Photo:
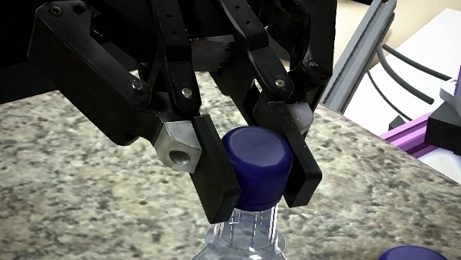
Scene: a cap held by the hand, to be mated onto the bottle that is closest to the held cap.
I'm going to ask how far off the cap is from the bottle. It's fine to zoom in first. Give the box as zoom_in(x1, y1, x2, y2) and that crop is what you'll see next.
zoom_in(170, 120, 310, 260)
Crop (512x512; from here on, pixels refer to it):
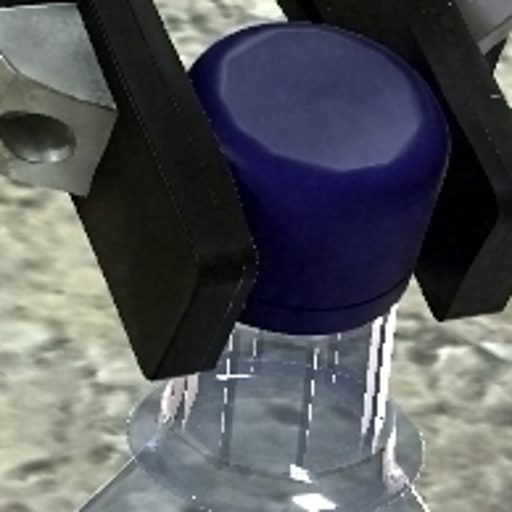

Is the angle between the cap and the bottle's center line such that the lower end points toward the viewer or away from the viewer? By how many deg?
away, 14°

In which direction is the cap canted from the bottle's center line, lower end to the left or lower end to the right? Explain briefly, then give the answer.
Lower end at [279, 240]
20 mm back along its center line: [321, 104]
If it were straight, that would be at [296, 74]
The difference has a component of 27.0 px to the right
At about 9.53 px/mm, that's 27.0 / 9.53 = 2.8 mm
Its back end leans asin(2.8 / 20) = 8° that way, so its lower end points to the left
Answer: left
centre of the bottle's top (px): [291, 290]
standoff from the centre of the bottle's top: 6.2 mm
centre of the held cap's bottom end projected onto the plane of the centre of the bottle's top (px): [274, 290]
